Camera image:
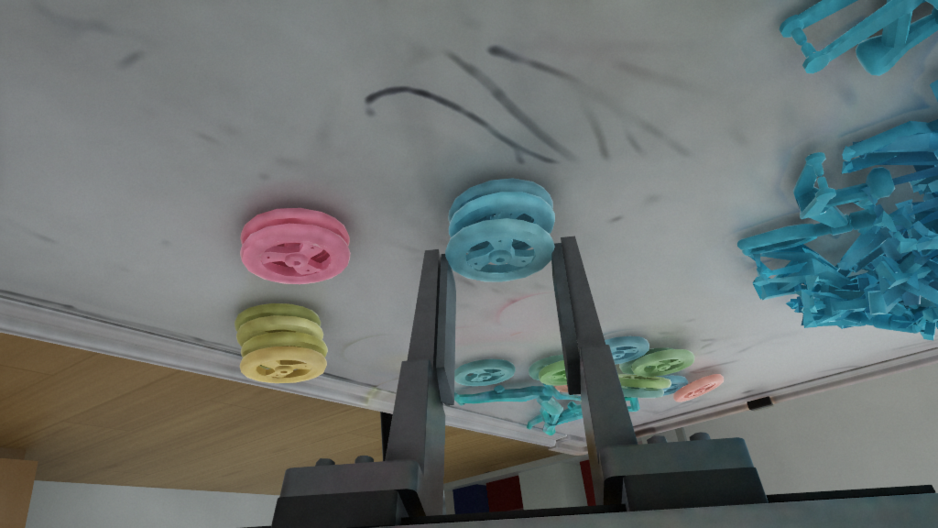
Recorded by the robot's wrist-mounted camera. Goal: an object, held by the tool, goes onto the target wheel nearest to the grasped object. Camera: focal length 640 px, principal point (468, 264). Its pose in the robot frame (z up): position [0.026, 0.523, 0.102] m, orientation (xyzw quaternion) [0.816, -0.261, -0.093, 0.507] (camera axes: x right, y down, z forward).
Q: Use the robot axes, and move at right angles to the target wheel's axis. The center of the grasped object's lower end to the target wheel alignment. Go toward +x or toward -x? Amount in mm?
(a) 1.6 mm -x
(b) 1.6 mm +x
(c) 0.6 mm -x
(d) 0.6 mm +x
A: b
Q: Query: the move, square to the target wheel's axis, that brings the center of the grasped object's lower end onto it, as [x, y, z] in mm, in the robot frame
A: [1.6, -0.2, 0.0]
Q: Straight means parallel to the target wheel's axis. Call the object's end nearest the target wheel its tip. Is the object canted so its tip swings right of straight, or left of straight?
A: Right
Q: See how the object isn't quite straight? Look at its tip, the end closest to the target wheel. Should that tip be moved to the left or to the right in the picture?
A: Left
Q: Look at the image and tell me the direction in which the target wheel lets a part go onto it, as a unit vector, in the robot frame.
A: [0.00, 0.00, -1.00]
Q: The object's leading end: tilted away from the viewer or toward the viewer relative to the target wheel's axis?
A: away
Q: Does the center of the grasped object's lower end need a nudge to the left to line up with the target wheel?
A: no
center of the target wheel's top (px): (502, 233)
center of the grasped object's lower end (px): (499, 244)
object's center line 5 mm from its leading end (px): (500, 260)
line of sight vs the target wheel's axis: 60°
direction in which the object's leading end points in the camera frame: [-0.04, -0.87, 0.49]
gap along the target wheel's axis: 3.1 mm
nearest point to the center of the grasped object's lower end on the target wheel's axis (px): (504, 243)
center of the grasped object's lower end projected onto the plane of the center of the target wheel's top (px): (497, 235)
